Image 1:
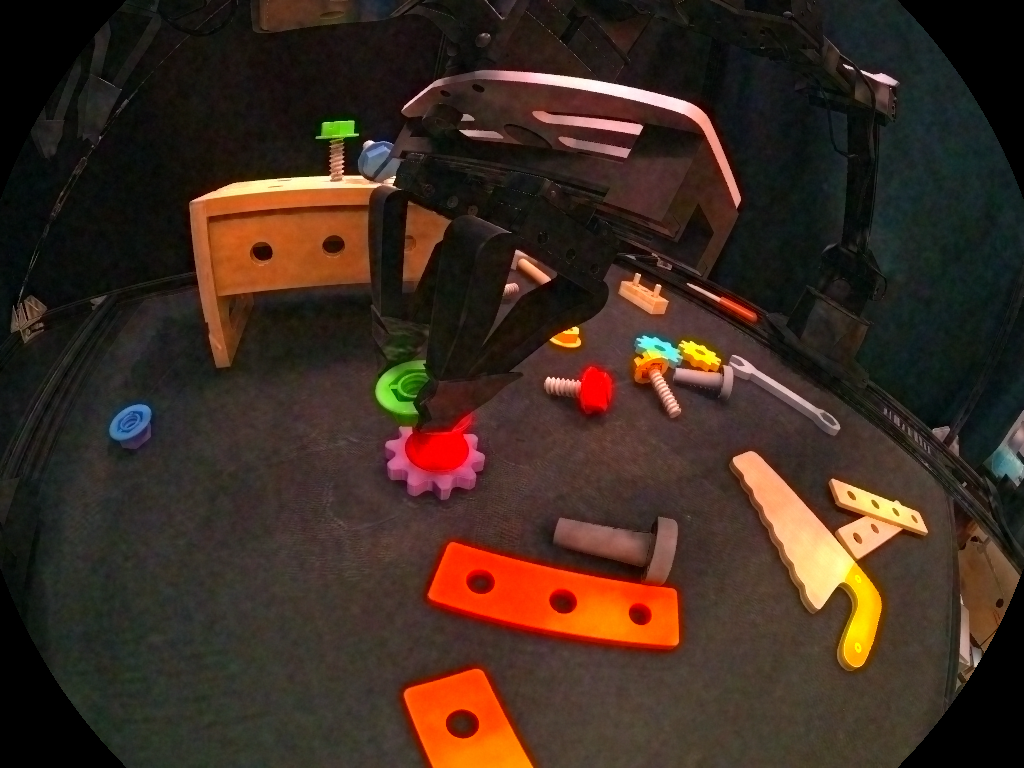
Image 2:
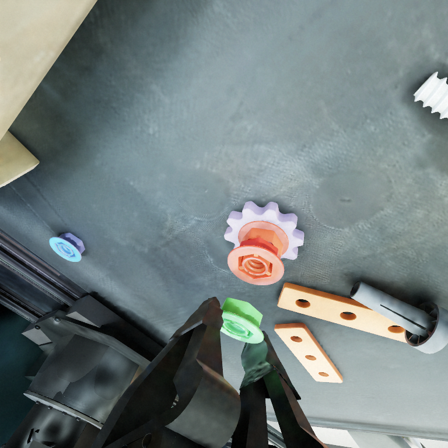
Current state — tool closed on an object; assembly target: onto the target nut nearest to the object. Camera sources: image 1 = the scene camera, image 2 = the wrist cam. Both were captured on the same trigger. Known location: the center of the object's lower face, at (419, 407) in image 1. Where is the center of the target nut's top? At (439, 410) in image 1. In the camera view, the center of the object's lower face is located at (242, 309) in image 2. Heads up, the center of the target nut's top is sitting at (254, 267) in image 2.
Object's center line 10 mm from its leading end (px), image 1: (417, 389)
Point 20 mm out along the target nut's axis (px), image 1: (441, 376)
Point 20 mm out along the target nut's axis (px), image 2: (247, 295)
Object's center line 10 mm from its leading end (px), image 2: (236, 324)
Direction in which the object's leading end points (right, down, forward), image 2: [0.39, -0.69, 0.61]
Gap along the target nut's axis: 16.8 mm
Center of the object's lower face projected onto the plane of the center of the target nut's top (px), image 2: (248, 287)
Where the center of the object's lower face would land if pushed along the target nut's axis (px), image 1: (419, 436)
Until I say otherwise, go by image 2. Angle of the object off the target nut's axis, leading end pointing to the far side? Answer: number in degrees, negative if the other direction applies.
-7
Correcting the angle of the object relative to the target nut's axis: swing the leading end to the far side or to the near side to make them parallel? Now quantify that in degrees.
Far side, 7 degrees
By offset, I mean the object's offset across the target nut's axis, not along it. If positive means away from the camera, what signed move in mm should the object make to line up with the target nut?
-21.8 mm
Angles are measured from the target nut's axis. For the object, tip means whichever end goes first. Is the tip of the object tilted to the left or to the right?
The tip is tilted to the right.
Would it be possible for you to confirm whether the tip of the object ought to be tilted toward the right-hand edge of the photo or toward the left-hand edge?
It ought to be tilted toward the left-hand edge.
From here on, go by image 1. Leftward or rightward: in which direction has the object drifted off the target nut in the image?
Leftward
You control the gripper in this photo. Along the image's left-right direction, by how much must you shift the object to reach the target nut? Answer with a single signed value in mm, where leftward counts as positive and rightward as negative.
-8.9 mm
